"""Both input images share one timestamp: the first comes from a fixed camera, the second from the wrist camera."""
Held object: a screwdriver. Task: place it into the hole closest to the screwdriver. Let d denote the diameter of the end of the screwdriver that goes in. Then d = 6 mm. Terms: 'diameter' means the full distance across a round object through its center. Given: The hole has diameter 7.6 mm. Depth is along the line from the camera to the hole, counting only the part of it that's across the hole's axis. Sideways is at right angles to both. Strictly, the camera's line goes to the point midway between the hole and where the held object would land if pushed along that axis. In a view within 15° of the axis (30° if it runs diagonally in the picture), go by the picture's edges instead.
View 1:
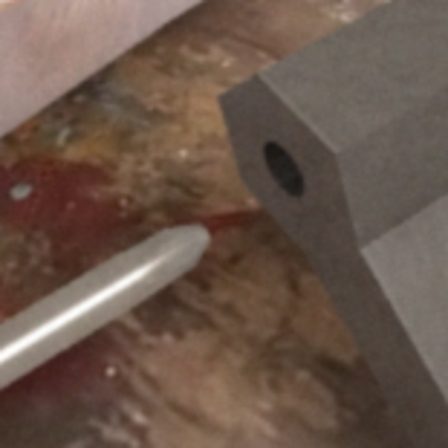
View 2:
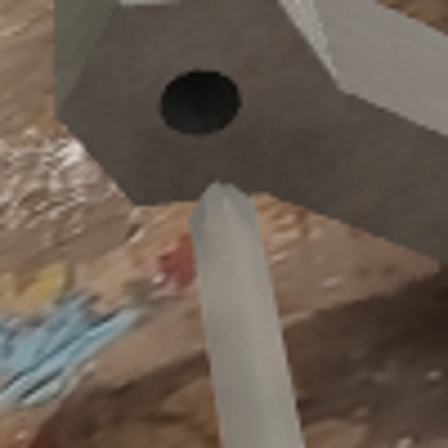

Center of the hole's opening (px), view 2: (199, 103)
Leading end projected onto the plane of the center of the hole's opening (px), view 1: (284, 184)
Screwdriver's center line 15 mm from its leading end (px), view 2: (235, 289)
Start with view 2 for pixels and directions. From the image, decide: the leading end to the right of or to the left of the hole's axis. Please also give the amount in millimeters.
0.3 mm right
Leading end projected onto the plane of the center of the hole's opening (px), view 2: (206, 125)
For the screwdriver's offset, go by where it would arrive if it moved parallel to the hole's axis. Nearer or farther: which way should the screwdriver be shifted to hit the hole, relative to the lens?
Nearer
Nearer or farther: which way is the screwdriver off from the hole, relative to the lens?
Farther
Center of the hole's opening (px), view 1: (283, 169)
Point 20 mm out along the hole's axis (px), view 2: (219, 217)
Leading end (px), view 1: (205, 231)
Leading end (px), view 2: (218, 190)
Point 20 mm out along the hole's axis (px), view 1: (147, 250)
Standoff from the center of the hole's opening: 11.9 mm
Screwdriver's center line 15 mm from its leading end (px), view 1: (99, 296)
